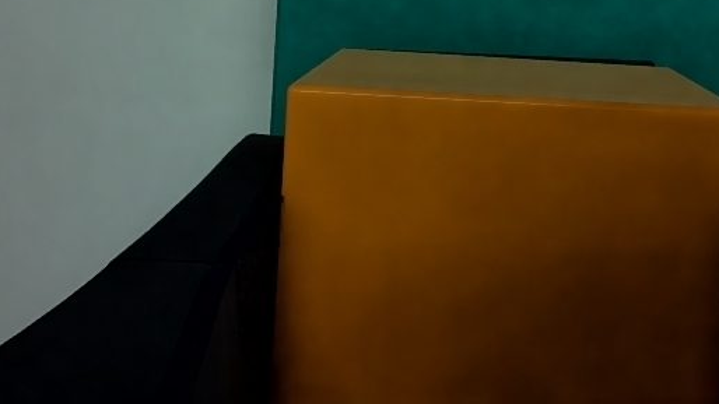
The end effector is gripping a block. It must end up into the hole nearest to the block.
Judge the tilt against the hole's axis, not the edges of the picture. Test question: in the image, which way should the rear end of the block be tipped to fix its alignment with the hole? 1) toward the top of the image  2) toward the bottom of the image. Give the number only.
1
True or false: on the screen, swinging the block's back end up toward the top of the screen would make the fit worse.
False
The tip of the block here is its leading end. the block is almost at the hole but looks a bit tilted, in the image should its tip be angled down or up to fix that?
its tip should be angled down.
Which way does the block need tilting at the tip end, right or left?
Left
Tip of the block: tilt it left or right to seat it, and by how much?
Left by 3°
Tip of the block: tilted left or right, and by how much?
Right by 3°
